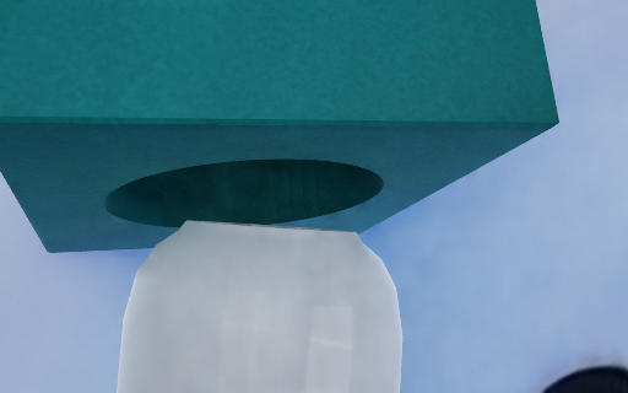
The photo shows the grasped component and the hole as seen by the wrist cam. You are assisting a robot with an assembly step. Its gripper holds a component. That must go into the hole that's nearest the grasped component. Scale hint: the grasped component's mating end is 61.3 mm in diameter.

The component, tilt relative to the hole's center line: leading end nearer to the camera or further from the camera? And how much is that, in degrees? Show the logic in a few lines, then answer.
If it were straight, the component would be seen about 79° from end-on
It's seen about 91° from end-on
Its rear end leans 91 - 79 = 12° further from the camera, so its leading end points nearer to the camera
=> 12° nearer
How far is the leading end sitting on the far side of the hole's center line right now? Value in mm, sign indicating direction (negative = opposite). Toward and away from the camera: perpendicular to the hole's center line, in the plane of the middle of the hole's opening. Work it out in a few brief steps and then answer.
Leading end at (271, 226), hole at (247, 200)
Gap along the axis ≈ 7.5 mm
Pushed straight in, it lands at (269, 194)
Its miss has a component of 4.4 px nearer to the camera
Scale that way ≈ 1.02 px/mm
Offset = 4.4 / 1.02 = 4.3 mm
=> -4.3
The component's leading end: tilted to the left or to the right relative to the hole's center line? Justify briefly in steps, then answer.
Leading end at (271, 226)
30 mm back along its center line: (262, 360)
If it were straight, that would be at (283, 363)
The difference has a component of 20.6 px to the left
At about 4.59 px/mm, that's 20.6 / 4.59 = 4.5 mm
Its rear end leans asin(4.5 / 30) = 9° that way, so its leading end points to the right
=> right
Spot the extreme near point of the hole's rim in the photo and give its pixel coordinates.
(241, 160)
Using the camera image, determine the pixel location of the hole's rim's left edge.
(107, 211)
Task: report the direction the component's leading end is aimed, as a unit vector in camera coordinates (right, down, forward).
[0.07, -1.00, 0.04]
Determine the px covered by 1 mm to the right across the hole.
4.3
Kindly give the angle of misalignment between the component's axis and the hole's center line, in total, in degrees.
15
